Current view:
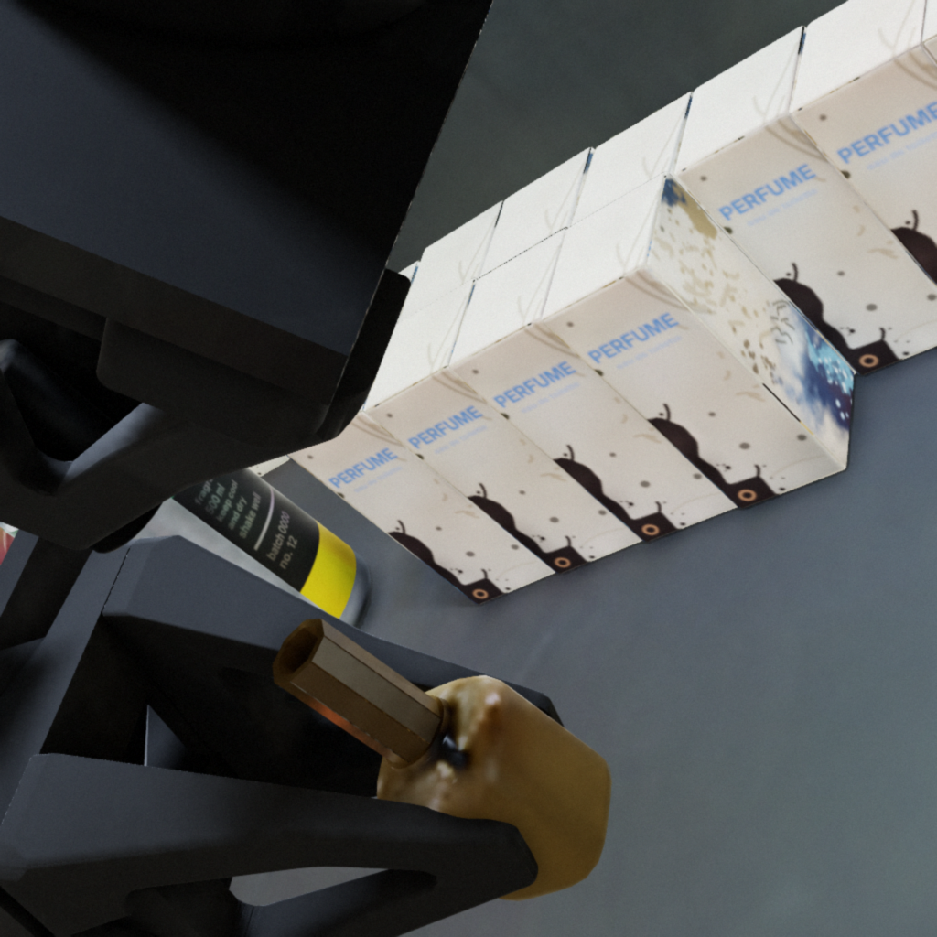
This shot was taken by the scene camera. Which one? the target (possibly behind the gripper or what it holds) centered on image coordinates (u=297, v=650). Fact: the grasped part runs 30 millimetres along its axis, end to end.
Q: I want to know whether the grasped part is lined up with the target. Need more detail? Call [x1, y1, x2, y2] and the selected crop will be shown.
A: [0, 230, 550, 780]
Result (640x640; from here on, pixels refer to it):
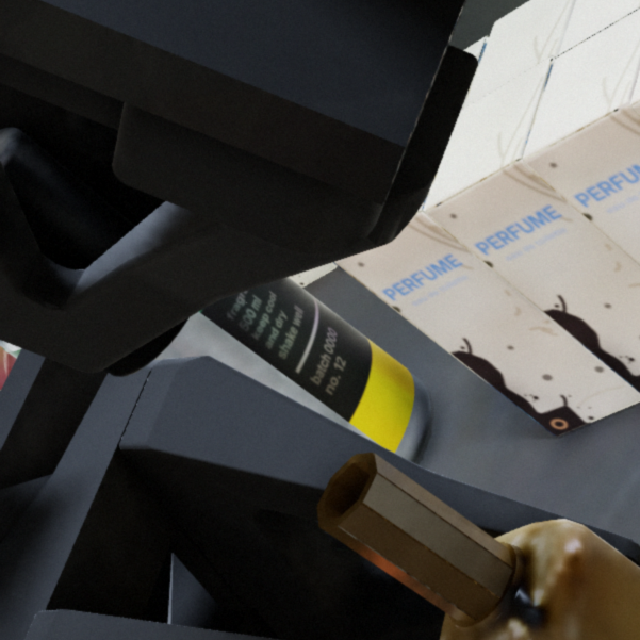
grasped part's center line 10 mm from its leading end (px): x=95, y=278
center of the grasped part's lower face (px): x=157, y=328
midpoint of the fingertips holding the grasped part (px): x=64, y=284
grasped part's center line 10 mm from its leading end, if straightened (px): x=92, y=281

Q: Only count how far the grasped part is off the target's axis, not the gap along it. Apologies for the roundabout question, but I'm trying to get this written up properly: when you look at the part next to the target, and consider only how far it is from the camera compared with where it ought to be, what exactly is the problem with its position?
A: It's too far from the camera
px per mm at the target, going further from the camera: 3.3

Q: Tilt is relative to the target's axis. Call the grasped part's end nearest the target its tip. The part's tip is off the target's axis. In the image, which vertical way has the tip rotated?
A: Down

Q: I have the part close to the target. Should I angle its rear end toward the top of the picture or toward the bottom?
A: Bottom
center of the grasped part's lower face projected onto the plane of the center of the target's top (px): x=354, y=470
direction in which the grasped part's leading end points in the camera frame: [0.64, 0.61, 0.47]
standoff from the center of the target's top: 33.3 mm
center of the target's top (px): x=346, y=489
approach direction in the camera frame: [0.68, 0.58, 0.45]

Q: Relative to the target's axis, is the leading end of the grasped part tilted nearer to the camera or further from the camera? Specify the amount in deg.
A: 2° further

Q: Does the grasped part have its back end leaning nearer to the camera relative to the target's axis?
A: yes
